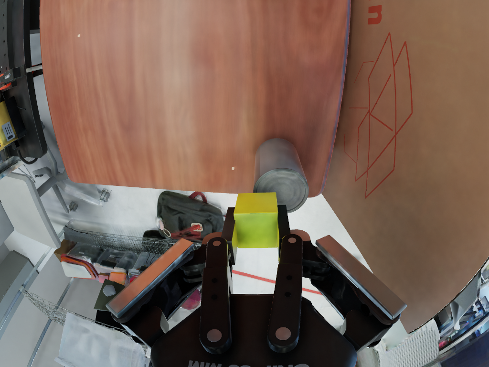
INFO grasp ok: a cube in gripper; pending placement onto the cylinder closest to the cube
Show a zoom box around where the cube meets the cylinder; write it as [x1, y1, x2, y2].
[140, 120, 330, 310]
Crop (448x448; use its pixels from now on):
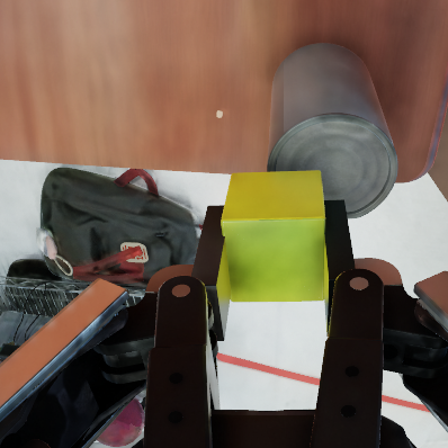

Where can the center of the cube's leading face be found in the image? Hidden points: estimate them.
(278, 211)

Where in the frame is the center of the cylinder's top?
(332, 171)

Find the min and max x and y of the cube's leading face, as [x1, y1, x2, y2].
[230, 169, 321, 248]

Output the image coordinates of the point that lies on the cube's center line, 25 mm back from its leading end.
(275, 255)

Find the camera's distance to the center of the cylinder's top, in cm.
17.6 cm

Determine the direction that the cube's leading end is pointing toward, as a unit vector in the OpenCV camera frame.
[0.08, -0.43, 0.90]

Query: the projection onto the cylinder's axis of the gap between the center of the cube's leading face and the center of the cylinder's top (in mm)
5 mm

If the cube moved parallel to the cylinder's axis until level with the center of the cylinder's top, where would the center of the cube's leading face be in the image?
(278, 201)

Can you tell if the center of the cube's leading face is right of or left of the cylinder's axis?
Left

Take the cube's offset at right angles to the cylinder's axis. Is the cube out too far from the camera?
Yes

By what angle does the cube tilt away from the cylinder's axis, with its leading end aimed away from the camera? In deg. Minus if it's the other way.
+7

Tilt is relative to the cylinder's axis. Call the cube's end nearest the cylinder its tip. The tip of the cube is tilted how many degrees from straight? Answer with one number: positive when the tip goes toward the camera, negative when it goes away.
-7°

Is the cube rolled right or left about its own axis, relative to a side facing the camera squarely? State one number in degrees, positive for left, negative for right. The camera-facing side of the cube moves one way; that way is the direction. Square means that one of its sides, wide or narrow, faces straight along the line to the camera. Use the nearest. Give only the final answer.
+5
